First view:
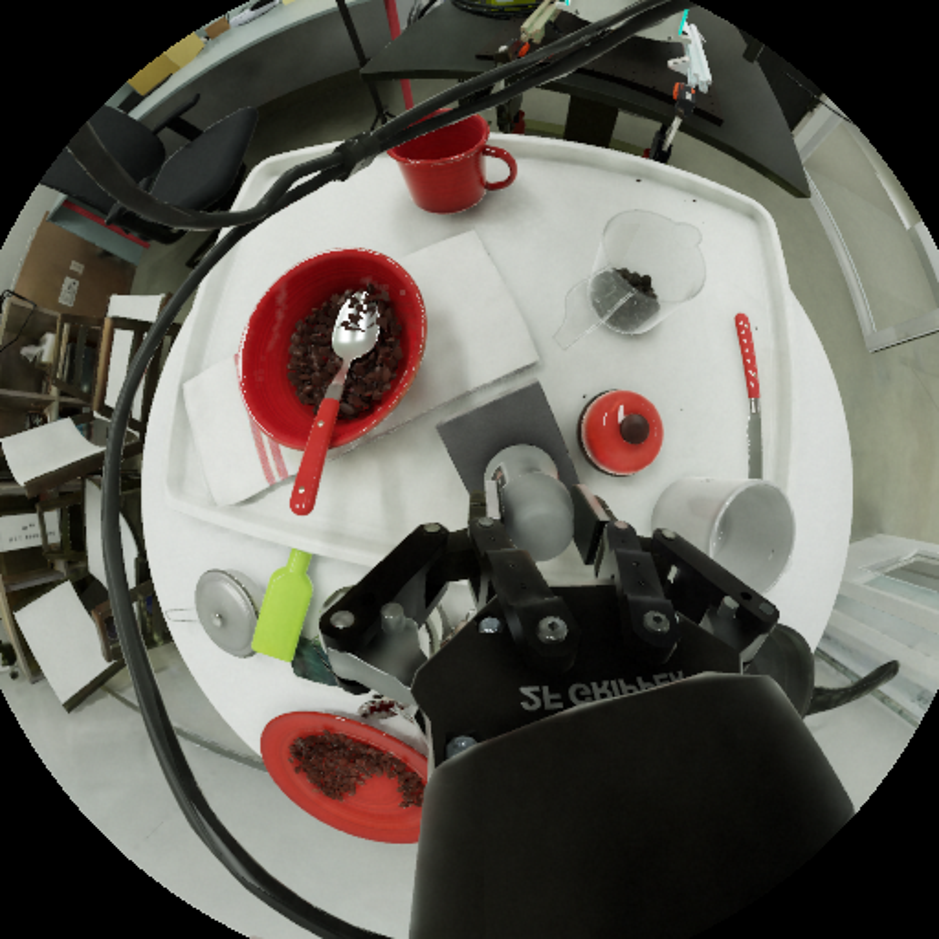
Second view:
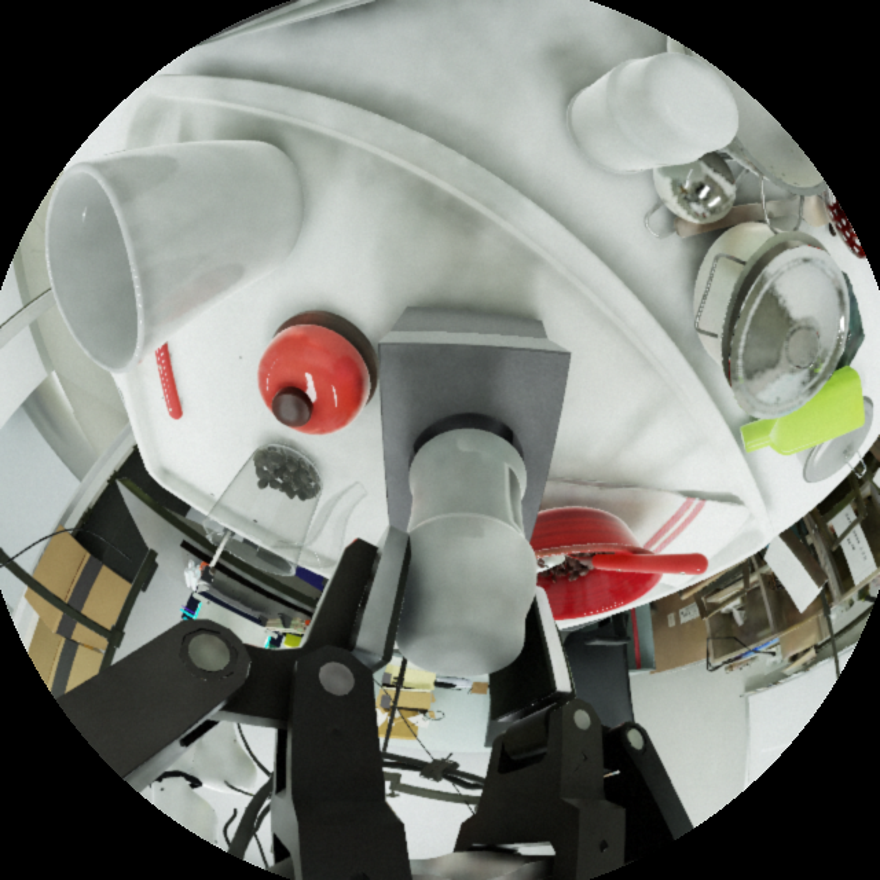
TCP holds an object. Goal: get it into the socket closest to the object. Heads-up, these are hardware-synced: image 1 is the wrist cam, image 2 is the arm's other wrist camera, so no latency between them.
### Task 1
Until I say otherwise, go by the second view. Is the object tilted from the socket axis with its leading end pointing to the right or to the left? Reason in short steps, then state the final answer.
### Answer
Leading end at (467, 480)
50 mm back along its center line: (462, 586)
If it were straight, that would be at (481, 589)
The difference has a component of 17.7 px to the left
At about 3.89 px/mm, that's 17.7 / 3.89 = 4.6 mm
Its rear end leans asin(4.6 / 50) = 5° that way, so its leading end points to the right
Answer: Right

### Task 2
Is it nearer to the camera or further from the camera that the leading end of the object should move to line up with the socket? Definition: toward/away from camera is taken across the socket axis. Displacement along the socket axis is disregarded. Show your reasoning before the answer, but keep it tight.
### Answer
The second view: leading end at (467, 480), socket at (466, 466)
The first view: leading end at (521, 480), socket at (522, 479)
Let g be the gap along the axis, d the offset away from the second view's camera, and s the offset to the right in the second view
s ≈ -0.4 mm
In the second view it looks 5.4 mm out along the axis: 0.54 g + 0.84 d = 5.4
In the first view it looks 0.3 mm out along the axis: 0.35 g - 0.83 d + 0.43 s = 0.3
Solving: g = 6.6 mm, d = 2.2 mm
Answer: Nearer

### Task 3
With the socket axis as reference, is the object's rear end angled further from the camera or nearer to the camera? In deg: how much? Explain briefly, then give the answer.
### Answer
Leading end at (467, 480)
50 mm back along its center line: (462, 586)
If it were straight, that would be at (481, 589)
The difference has a component of 4.4 px nearer to the camera
At about 2.18 px/mm, that's 4.4 / 2.18 = 2.0 mm
Its rear end leans asin(2.0 / 50) = 2° that way, so its leading end points further from the camera
Answer: Nearer, 2 deg
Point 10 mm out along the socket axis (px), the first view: (522, 485)
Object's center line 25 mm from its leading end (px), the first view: (527, 495)
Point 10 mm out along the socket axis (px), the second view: (468, 481)
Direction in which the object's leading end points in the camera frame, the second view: [0.09, -0.44, 0.89]
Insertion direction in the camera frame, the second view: [0.00, -0.46, 0.89]
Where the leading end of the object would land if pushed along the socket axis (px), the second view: (466, 471)
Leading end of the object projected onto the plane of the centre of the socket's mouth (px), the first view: (520, 476)
